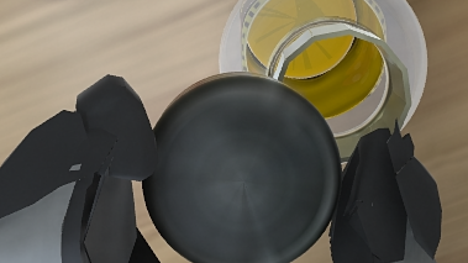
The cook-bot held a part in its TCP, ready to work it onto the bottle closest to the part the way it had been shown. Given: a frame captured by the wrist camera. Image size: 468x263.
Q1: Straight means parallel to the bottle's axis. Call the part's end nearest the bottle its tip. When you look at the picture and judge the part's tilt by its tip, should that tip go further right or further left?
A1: The tip should go further right.
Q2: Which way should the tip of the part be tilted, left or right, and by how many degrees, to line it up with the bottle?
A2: Right, 7 degrees
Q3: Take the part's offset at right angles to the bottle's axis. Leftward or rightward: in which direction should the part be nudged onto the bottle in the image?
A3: Rightward
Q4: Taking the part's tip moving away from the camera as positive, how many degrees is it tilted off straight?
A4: 7°
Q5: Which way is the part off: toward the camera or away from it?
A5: Away from the camera, 6.5 mm.
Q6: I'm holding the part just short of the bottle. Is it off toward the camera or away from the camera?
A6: It's off away from the camera.
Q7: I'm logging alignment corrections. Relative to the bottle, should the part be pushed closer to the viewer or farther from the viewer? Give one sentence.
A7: It should be pushed closer to the viewer.
